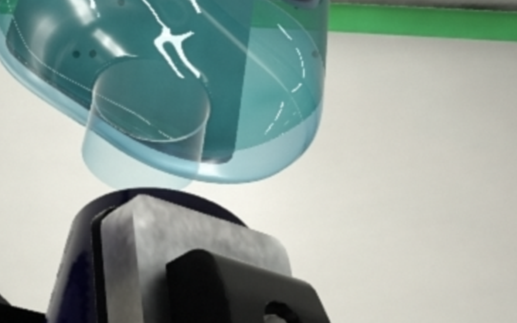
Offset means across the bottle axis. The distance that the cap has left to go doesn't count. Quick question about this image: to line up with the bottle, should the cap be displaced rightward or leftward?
It should be displaced leftward.

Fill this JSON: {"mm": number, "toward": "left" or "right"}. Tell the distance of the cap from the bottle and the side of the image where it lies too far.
{"mm": 4.8, "toward": "right"}

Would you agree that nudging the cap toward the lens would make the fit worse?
Yes

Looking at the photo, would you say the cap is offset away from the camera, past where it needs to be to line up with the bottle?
No

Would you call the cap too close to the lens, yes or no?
Yes
